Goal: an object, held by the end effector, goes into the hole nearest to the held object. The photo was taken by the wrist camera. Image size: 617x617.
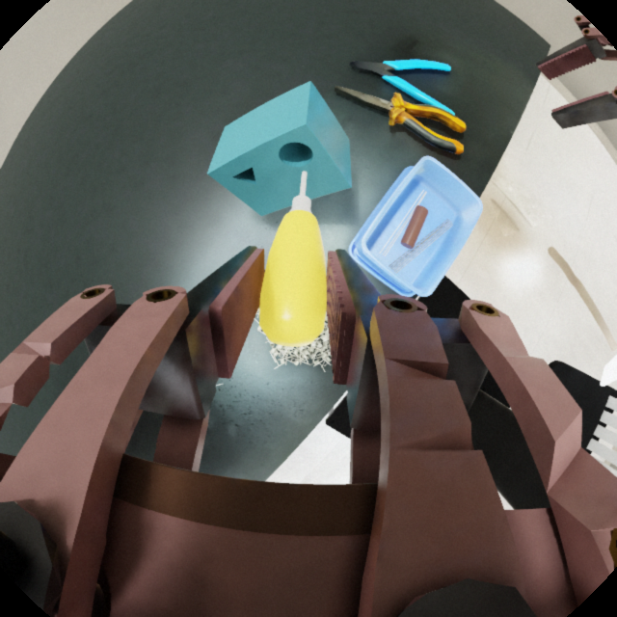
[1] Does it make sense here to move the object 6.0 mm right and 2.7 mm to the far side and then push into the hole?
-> No. That move goes the wrong way. Swing the object's rear end 9 degrees to the far side, pivoting on its leading end. Move the object 6.0 mm left and 2.7 mm to the far side. Then push it straight in.
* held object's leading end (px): [304, 173]
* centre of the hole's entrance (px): [295, 155]
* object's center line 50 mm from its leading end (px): [298, 241]
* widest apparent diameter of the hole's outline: 34 px
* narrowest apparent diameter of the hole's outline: 24 px
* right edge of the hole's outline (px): [313, 156]
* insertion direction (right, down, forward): [0.05, -0.96, 0.28]
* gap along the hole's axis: 17.6 mm
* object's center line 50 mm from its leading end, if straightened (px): [297, 250]
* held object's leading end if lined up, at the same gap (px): [293, 175]
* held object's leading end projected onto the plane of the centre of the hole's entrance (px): [306, 152]
